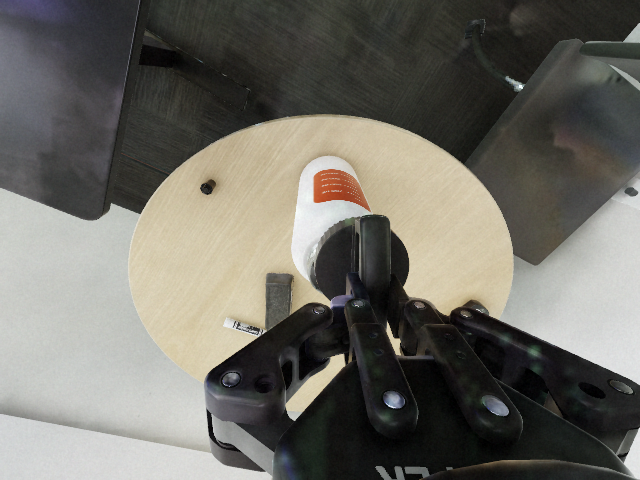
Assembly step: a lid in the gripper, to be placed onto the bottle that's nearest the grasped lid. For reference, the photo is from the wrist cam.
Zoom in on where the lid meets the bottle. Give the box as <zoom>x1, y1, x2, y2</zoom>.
<zoom>260, 140, 510, 390</zoom>
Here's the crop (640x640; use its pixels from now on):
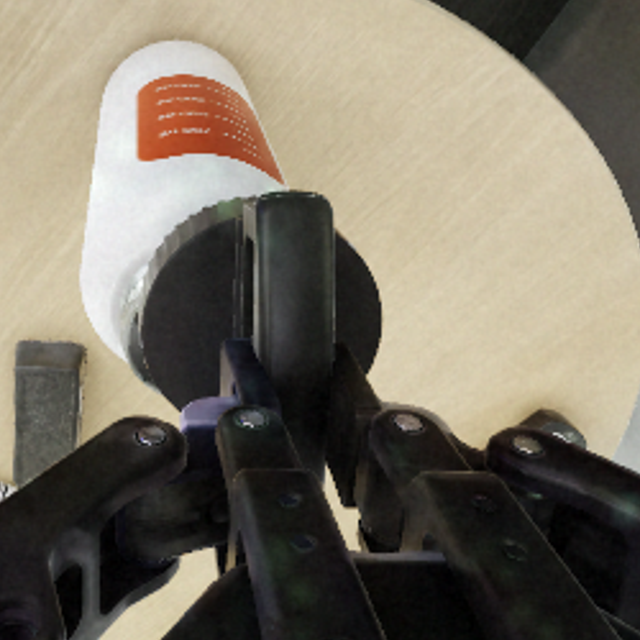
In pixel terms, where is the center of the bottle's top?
x=207, y=342
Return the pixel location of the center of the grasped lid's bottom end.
x=250, y=304
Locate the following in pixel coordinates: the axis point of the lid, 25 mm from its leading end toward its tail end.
x=264, y=337
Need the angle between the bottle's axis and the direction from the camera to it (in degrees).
38
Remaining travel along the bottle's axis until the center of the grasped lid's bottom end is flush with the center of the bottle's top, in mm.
12.8 mm
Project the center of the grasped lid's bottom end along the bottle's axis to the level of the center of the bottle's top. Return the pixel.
x=244, y=281
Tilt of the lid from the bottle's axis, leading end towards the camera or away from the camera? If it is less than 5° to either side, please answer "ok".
away
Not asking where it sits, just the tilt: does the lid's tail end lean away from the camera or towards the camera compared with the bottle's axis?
towards
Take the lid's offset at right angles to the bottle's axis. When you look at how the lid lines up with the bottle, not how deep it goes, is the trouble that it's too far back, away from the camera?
No
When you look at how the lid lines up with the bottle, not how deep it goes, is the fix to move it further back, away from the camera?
Yes
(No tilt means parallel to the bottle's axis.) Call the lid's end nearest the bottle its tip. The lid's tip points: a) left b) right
a
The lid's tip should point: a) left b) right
b
